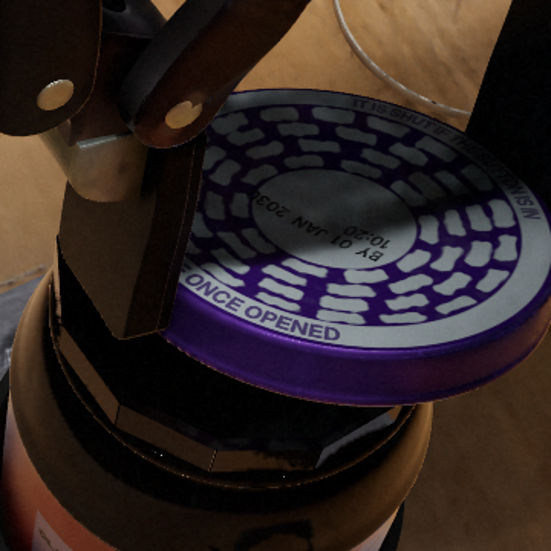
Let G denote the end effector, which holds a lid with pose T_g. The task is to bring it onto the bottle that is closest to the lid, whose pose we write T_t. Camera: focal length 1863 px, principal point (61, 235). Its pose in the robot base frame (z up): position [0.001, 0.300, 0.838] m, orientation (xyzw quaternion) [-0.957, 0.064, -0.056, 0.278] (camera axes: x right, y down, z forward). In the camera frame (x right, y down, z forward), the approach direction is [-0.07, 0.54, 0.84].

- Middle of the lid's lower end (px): (325, 255)
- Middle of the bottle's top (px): (248, 278)
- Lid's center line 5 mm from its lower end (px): (331, 228)
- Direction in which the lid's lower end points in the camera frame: [-0.08, 0.80, 0.60]
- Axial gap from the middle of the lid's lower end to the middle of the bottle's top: 12 mm
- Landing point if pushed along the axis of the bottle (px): (311, 296)

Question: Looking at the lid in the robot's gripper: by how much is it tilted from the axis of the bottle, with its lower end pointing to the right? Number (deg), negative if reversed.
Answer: 5.5

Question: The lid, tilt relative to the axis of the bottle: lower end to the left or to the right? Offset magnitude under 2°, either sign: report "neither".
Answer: Right

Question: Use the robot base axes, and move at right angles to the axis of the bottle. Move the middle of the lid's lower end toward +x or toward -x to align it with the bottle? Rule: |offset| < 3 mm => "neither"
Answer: -x

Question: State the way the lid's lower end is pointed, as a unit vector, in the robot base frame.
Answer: [-0.07, -0.34, -0.94]

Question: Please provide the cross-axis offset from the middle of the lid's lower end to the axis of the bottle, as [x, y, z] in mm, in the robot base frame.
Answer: [-9.1, 4.2, 0.0]

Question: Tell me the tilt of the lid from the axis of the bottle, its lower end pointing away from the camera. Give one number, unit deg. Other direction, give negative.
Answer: -19.6

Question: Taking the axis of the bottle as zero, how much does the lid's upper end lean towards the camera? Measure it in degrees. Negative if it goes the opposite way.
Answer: -19.6
